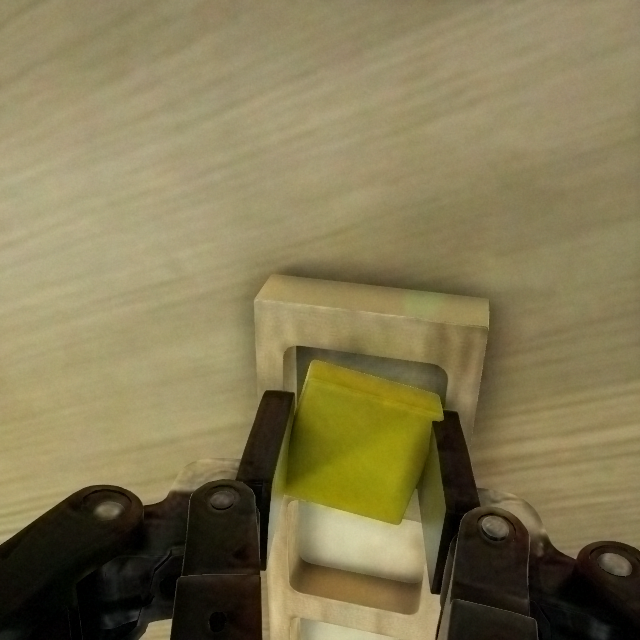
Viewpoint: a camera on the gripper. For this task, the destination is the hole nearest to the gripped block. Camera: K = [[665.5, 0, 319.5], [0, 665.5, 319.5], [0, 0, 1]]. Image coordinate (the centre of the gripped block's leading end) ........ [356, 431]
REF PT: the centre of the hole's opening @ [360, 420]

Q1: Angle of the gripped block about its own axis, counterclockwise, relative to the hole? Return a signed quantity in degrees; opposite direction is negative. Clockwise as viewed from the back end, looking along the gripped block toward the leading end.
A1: -14
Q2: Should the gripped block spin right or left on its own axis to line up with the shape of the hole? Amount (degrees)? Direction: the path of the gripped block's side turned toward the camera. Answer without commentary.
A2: left, 14°
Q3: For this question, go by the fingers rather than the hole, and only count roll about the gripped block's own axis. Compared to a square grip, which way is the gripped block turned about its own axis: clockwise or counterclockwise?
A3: clockwise
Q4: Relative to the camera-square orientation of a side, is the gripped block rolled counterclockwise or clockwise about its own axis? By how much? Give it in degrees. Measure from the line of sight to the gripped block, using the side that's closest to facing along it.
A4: clockwise, 16°
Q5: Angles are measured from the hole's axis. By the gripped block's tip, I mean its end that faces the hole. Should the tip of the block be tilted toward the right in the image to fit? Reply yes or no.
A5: yes
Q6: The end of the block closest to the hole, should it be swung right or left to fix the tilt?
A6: It should be swung right.
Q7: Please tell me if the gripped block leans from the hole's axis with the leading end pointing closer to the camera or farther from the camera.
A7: farther
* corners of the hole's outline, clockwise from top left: [282, 343], [450, 366], [433, 492], [285, 466]
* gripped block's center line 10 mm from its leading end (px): [356, 454]
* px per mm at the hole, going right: 4.0
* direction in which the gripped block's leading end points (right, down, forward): [0.06, -0.38, 0.92]
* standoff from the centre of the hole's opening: 4.7 mm
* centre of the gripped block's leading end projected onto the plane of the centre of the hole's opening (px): [360, 419]
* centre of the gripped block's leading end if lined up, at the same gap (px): [357, 432]
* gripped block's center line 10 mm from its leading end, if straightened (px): [348, 458]
